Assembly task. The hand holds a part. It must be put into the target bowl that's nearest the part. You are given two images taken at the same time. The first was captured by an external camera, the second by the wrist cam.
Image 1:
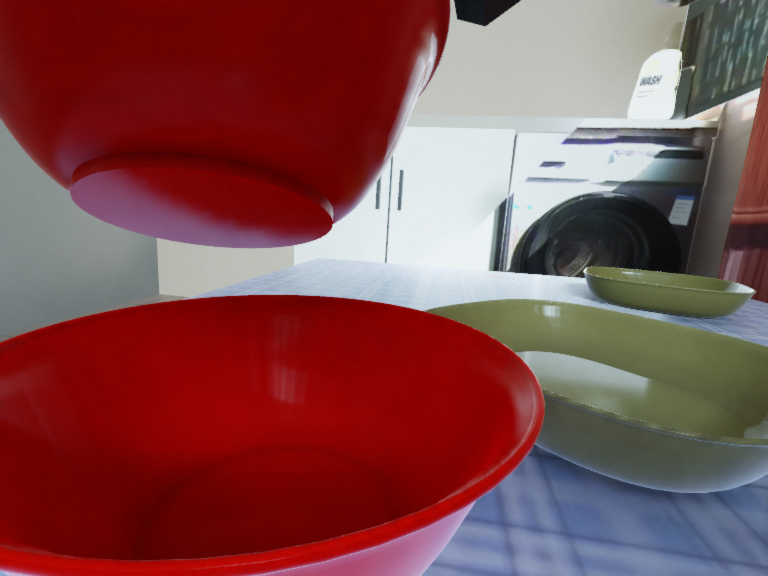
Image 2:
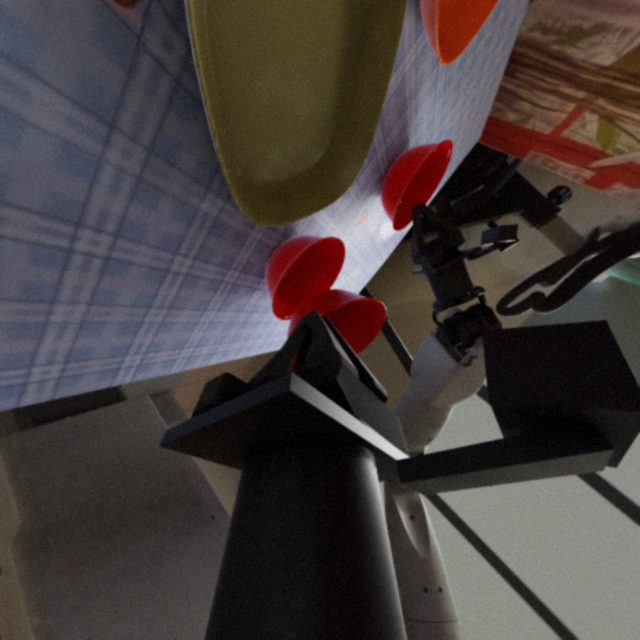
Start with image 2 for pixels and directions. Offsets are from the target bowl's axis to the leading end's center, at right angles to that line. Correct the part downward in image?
No
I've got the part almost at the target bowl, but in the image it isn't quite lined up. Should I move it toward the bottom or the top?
top
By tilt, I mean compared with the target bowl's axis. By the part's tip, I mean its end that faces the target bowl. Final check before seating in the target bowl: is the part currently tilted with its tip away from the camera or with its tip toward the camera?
It is tilted with its tip 17° away from the camera.
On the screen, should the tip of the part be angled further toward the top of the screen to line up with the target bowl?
No
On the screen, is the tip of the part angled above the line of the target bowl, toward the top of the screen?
Yes
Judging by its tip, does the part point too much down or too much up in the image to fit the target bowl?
up
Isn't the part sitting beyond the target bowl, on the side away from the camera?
No
